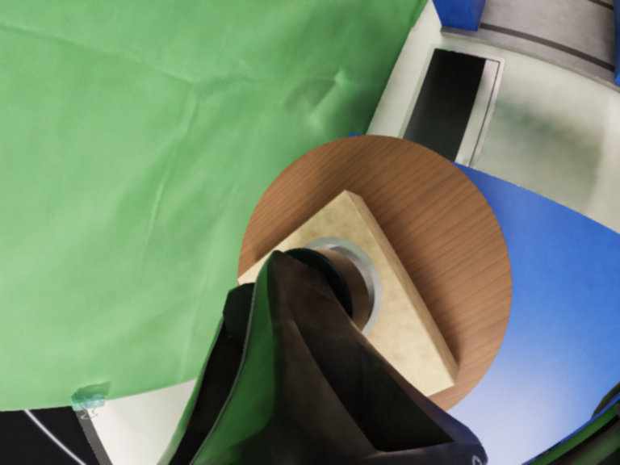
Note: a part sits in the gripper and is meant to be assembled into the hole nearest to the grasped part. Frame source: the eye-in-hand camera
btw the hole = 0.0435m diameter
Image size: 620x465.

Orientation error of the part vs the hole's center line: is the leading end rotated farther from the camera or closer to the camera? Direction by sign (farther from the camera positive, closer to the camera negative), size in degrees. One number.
-0.1
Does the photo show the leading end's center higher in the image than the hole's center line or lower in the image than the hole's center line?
Lower
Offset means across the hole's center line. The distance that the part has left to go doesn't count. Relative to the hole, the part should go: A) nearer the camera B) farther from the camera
B
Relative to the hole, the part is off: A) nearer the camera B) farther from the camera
A
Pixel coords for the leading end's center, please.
(321,300)
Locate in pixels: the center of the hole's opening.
(328,293)
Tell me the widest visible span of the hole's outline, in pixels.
98 px
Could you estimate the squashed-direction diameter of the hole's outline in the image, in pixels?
84 px
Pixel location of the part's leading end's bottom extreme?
(332,350)
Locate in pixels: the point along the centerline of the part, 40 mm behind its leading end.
(249,316)
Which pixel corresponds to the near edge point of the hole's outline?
(373,283)
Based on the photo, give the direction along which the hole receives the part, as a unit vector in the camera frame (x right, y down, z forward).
[0.56, 0.07, 0.82]
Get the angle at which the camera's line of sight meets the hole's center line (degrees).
31.4 degrees
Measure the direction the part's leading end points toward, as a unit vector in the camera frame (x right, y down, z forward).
[0.56, 0.06, 0.82]
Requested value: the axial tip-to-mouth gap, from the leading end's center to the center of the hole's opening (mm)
11 mm
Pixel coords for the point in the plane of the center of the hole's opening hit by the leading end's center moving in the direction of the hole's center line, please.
(335,297)
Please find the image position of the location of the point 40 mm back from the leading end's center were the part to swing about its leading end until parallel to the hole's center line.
(249,315)
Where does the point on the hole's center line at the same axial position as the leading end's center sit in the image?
(314,296)
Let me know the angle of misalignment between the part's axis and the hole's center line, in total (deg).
0.6 degrees
